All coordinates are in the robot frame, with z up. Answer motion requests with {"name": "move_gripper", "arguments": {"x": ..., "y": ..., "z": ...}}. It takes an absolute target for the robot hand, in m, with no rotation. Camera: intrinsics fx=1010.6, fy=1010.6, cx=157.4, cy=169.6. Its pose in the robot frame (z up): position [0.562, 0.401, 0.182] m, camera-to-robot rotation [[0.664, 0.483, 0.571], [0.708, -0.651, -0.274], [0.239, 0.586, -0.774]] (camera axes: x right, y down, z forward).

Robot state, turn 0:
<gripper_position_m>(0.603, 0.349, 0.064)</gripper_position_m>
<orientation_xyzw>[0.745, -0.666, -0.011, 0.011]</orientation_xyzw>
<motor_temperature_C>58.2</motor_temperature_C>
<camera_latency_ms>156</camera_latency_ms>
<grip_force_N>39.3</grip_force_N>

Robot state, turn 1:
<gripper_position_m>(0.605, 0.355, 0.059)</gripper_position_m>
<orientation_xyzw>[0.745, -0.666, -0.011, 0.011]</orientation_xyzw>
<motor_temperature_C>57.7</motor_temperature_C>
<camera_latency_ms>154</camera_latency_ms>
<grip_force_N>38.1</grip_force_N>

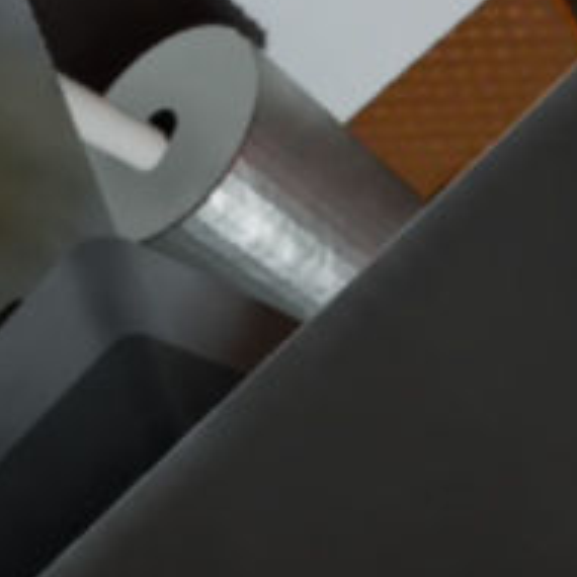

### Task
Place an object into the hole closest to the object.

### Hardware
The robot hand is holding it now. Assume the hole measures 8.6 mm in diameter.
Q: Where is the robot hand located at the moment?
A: (0.605, 0.355, 0.059)
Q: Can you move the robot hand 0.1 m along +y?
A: {"name": "move_gripper", "arguments": {"x": 0.605, "y": 0.455, "z": 0.059}}
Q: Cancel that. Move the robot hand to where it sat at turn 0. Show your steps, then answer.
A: Now at (0.605, 0.355, 0.059)
Move by (-0.002, -0.006, 0.005)
x: 0.605 - 0.002 = 0.603
y: 0.355 - 0.006 = 0.349
z: 0.059 + 0.005 = 0.064
=> {"name": "move_gripper", "arguments": {"x": 0.603, "y": 0.349, "z": 0.064}}
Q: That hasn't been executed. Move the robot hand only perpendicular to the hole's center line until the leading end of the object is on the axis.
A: {"name": "move_gripper", "arguments": {"x": 0.605, "y": 0.355, "z": 0.049}}
